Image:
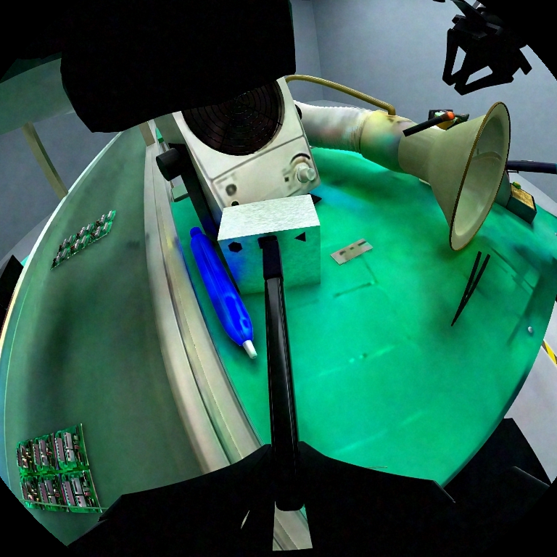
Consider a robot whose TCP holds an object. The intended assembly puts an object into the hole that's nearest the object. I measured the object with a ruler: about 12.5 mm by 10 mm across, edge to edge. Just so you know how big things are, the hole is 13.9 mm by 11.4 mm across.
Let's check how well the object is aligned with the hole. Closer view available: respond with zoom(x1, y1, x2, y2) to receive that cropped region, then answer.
zoom(220, 200, 320, 300)
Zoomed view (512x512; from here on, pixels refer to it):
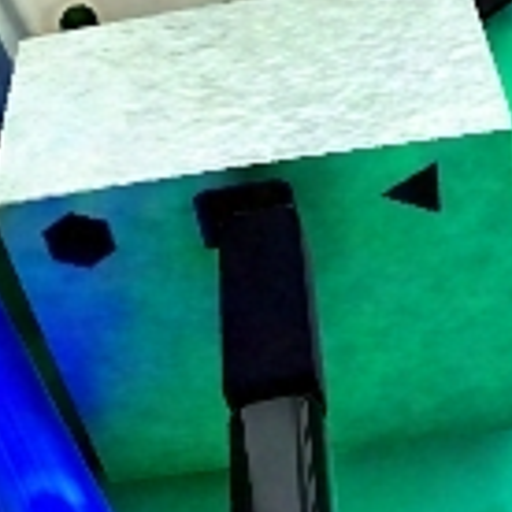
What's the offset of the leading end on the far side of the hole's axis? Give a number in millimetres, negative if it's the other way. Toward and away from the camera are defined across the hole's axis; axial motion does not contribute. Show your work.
Leading end at (263, 228), hole at (246, 214)
Gap along the axis ≈ 5.8 mm
Pushed straight in, it lands at (261, 203)
Its miss has a component of 10.6 px towards the camera
Scale that way ≈ 4.77 px/mm
Offset = 10.6 / 4.77 = 2.2 mm
Answer: -2.2
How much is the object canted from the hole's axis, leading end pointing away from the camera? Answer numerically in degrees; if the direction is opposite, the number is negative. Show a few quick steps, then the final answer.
If it were straight, the object would be seen about 42° from end-on
It's seen about 39° from end-on
Its back end leans 42 - 39 = 3° towards the camera, so its leading end points away from the camera
Answer: 3
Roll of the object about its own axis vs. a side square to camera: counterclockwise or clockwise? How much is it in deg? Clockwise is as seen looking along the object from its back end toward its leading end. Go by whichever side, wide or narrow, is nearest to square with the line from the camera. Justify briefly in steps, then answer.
Across its leading end, its midline runs from (226, 236) to (300, 219)
Square to the camera, that would run from (225, 230) to (301, 225)
So it's rolled about 12° counterclockwise
Answer: Counterclockwise, 12 degrees
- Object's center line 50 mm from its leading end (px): (280, 484)
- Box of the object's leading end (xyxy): [217, 195, 307, 260]
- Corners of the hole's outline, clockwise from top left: (196, 194), (285, 181), (295, 234), (210, 246)
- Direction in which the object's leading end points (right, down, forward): [-0.06, -0.73, 0.68]
